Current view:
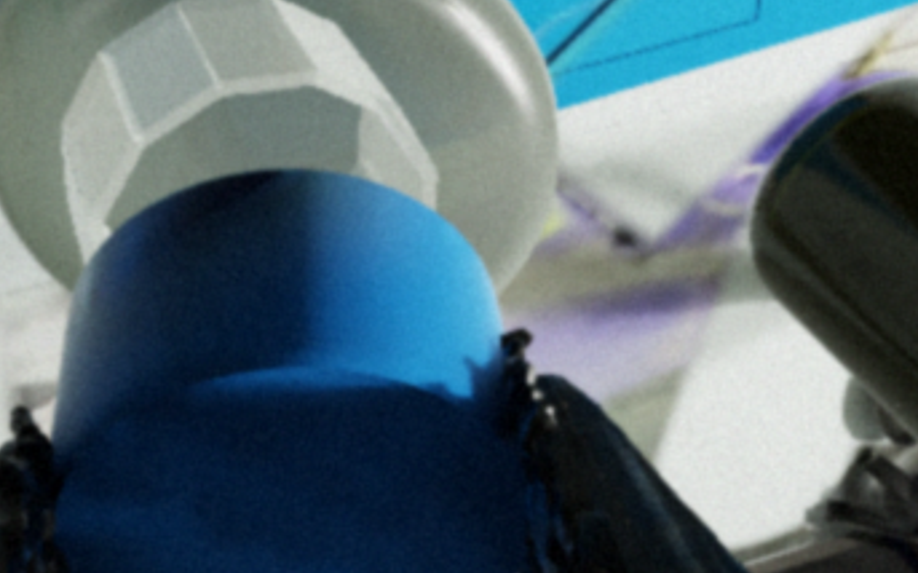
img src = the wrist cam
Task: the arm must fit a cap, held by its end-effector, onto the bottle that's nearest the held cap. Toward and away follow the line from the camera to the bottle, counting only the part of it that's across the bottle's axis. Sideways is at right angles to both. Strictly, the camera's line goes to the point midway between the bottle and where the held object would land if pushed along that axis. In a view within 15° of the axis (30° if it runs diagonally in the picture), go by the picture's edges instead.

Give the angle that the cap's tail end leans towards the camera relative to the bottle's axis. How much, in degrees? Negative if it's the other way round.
-0.2
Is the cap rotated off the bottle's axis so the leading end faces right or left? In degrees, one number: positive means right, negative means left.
14.2
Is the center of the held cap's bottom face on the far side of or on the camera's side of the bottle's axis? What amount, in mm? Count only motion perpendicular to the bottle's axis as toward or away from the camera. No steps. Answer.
Far side, 7.0 mm
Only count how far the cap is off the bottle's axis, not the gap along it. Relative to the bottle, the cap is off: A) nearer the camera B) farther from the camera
B
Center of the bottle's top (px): (267, 236)
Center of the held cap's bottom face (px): (283, 345)
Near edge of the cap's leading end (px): (204, 180)
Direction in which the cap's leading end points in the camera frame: [-0.03, -0.61, 0.79]
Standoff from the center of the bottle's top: 6.0 mm
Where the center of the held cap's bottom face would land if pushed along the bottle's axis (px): (265, 305)
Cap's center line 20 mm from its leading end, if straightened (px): (353, 502)
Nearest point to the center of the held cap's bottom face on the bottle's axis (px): (286, 274)
